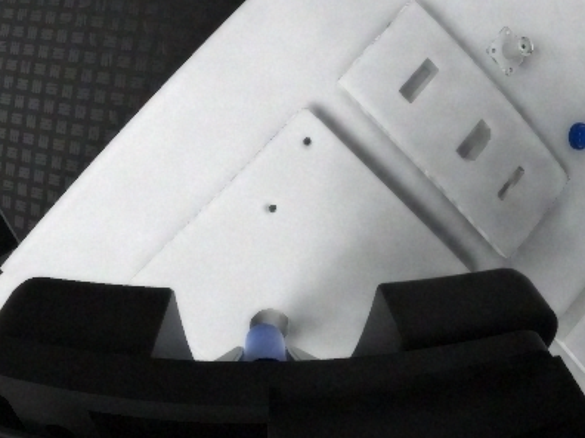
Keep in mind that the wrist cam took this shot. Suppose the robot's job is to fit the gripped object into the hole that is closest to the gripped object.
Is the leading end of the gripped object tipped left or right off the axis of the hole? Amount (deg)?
Left, 0.5°

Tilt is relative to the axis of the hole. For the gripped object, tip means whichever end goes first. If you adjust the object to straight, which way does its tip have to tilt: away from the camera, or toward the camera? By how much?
Toward the camera, 13.3 degrees

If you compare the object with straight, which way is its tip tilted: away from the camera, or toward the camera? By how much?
Away from the camera, 13.3 degrees

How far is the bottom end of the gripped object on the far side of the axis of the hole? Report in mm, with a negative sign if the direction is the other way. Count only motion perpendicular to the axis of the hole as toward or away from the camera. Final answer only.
5

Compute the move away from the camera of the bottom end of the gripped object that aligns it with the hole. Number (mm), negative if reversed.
-5

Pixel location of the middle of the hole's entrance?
(269, 326)

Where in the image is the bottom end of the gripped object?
(264, 340)

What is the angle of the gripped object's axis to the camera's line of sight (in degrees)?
15.7°

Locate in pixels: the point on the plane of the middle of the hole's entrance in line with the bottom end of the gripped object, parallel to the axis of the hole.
(264, 335)

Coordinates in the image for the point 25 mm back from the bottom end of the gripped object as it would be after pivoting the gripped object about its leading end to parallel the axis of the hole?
(265, 371)
